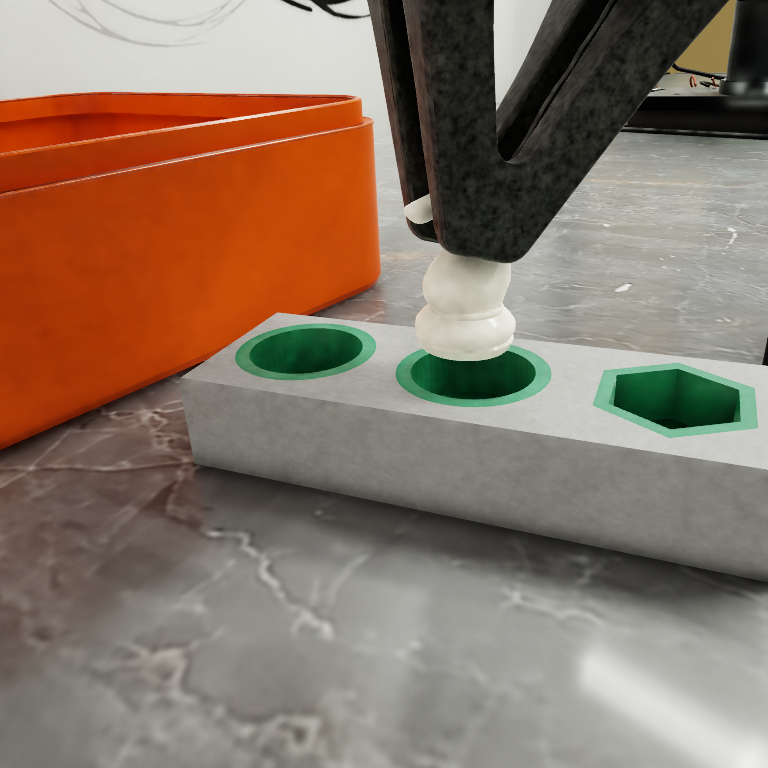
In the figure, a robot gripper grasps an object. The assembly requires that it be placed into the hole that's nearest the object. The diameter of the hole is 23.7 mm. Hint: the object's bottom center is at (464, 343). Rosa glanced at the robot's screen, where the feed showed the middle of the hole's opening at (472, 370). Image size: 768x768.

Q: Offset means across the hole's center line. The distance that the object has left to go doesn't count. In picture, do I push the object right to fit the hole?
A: Yes

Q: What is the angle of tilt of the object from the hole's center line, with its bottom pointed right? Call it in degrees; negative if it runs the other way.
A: -2

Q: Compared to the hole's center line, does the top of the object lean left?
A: no

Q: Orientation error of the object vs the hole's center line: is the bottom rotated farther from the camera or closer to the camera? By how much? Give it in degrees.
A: closer, 1°

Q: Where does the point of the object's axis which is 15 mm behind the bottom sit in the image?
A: (467, 265)

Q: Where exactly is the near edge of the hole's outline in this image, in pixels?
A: (472, 399)

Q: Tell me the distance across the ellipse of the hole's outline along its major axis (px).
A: 125 px

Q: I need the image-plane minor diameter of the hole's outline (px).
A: 53 px

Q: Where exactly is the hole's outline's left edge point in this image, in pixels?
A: (410, 370)

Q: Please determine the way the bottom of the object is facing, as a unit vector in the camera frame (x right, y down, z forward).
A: [0.01, 0.90, 0.43]

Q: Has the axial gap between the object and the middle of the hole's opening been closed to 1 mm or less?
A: no

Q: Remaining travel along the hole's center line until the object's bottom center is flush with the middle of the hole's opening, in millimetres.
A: 5.6 mm

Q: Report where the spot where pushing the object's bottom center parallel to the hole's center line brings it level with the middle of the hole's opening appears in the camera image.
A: (464, 370)

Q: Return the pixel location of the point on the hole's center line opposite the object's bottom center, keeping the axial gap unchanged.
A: (472, 343)
